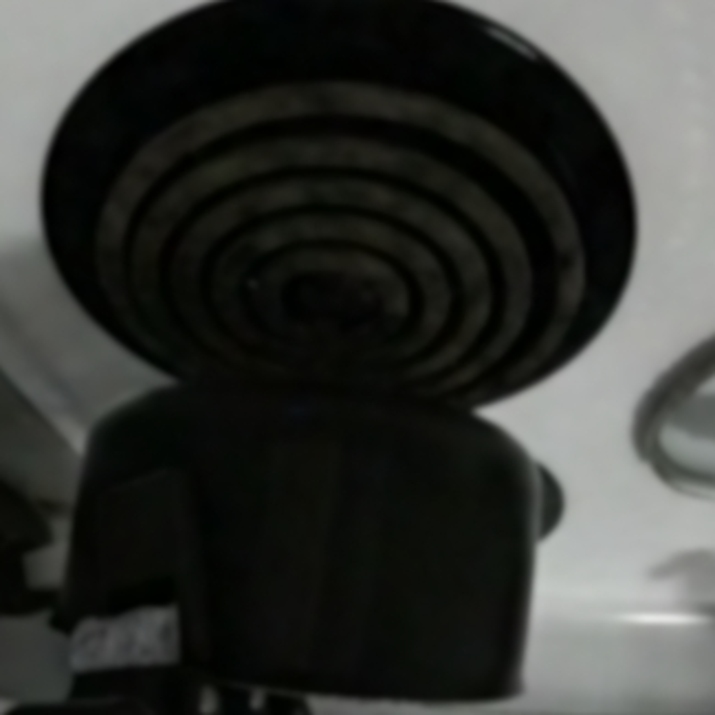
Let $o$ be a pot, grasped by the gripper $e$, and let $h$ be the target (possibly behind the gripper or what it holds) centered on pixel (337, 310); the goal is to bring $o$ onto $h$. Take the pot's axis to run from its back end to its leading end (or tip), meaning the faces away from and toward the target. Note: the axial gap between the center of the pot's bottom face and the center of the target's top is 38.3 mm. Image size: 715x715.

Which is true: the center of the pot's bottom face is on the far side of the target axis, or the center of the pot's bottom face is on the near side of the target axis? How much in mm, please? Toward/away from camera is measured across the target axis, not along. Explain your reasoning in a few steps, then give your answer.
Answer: Leading end at (315, 440), target at (337, 310)
Gap along the axis ≈ 38.3 mm
Pushed straight on, it lands at (321, 336)
Its miss has a component of 26.4 px to the far side
Scale that way ≈ 1.88 px/mm
Offset = 26.4 / 1.88 = 14.0 mm
Answer: 14.0 mm to the far side
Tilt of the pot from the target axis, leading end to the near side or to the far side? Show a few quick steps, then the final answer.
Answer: If it were straight, the pot would be seen about 63° from end-on
It's seen about 77° from end-on
Its back end leans 77 - 63 = 14° to the far side, so its leading end points to the near side
Answer: Near side
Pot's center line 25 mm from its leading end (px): (306, 523)
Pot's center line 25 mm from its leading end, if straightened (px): (307, 519)
